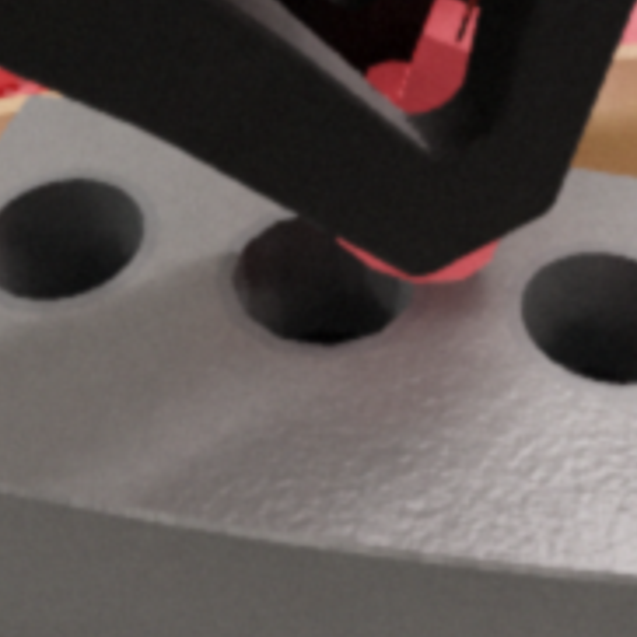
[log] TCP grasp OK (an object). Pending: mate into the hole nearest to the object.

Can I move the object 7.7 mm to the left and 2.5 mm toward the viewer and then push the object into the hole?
Not yet. Swing the object's back end 14° to the left and 6° toward the viewer, pivoting on its leading end. Then make that move, and guide it straight in.
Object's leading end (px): [405, 227]
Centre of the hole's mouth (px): [324, 274]
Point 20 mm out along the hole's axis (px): [326, 101]
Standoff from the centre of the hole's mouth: 4.1 mm
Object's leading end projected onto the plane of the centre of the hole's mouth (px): [403, 258]
